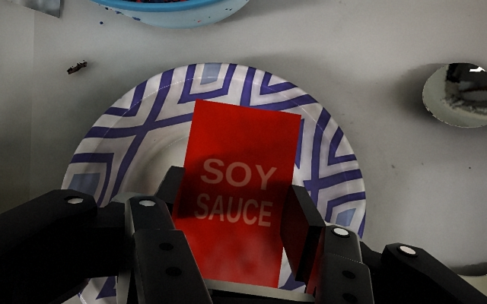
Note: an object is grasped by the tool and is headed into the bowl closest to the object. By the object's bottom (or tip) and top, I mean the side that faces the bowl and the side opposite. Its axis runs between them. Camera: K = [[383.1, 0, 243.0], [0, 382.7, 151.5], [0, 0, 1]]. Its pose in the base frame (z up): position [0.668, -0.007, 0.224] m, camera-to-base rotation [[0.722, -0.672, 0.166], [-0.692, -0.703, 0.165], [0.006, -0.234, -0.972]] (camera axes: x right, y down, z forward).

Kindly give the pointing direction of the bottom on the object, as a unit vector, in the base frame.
[-0.06, 0.12, -0.99]

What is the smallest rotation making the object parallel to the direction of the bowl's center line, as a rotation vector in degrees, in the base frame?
[-7, -4, 0]

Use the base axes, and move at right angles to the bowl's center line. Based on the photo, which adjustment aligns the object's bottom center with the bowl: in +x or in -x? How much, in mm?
-x, 6.7 mm

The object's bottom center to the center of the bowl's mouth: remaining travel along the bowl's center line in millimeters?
Unclear from nearly end-on: roughly 13 to 33 mm. A look from the side would help.

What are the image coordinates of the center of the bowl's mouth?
[211, 203]

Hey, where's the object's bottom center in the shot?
[233, 202]

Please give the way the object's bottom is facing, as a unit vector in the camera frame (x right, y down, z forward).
[-0.13, 0.19, 0.97]

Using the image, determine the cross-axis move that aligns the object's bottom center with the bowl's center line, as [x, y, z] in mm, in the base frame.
[-6.7, 9.2, 0.0]

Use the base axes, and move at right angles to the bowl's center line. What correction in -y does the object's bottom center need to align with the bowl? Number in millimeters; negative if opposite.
-9.2

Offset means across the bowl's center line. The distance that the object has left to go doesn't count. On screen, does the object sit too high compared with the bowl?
No

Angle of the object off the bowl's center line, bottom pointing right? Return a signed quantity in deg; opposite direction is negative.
-7

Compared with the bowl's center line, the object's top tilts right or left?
right

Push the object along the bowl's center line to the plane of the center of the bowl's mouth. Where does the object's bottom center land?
[234, 207]
